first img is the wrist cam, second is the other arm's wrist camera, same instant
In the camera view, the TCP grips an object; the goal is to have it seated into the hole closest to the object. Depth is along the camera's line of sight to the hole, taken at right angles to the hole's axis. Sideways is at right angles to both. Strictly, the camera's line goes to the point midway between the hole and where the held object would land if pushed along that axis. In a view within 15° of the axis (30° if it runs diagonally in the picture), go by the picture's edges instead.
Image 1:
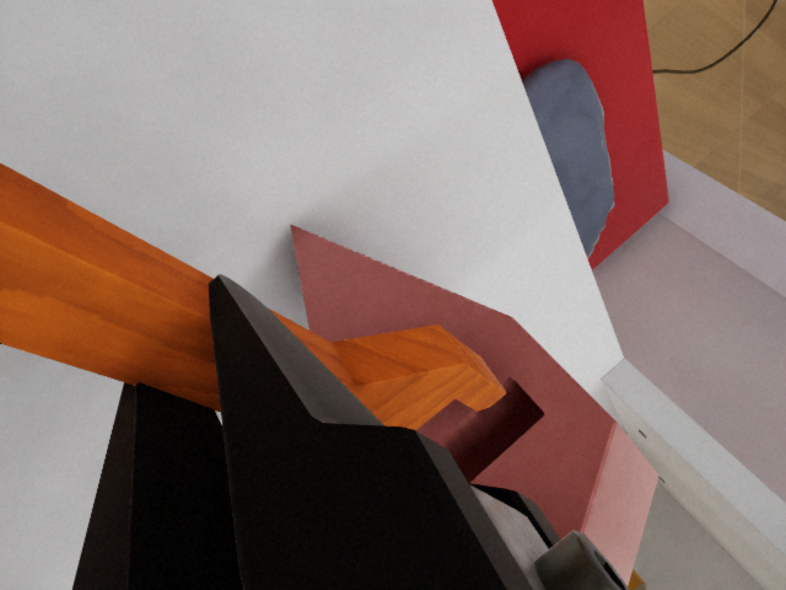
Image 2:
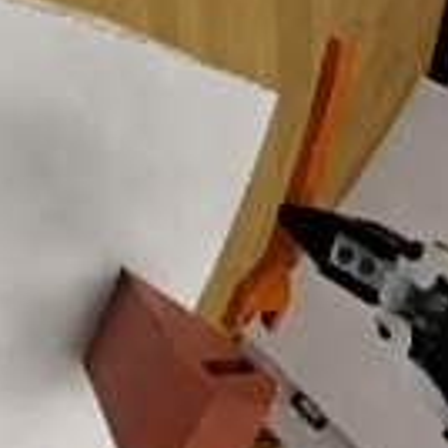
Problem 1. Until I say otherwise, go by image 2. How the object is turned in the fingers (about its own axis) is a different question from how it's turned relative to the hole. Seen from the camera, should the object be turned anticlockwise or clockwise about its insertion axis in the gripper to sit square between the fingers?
Anticlockwise
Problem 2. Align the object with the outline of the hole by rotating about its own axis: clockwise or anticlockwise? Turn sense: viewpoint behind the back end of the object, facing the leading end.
anticlockwise
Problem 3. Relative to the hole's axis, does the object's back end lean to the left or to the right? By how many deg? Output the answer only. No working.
left, 1.2°
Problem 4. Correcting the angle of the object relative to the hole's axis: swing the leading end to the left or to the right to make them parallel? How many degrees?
left, 1.2°
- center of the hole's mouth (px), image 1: (462, 454)
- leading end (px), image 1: (420, 433)
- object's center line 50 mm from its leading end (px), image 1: (186, 334)
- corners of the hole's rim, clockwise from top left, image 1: (385, 490), (510, 375), (545, 414), (412, 534)
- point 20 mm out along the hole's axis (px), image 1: (414, 429)
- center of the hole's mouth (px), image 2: (229, 366)
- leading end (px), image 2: (248, 328)
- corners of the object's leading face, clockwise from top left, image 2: (219, 322), (264, 322), (276, 333), (230, 334)
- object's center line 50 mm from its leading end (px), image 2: (295, 209)
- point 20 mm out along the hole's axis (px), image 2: (250, 323)
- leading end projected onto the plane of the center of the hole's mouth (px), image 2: (229, 367)
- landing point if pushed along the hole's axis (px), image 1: (462, 454)
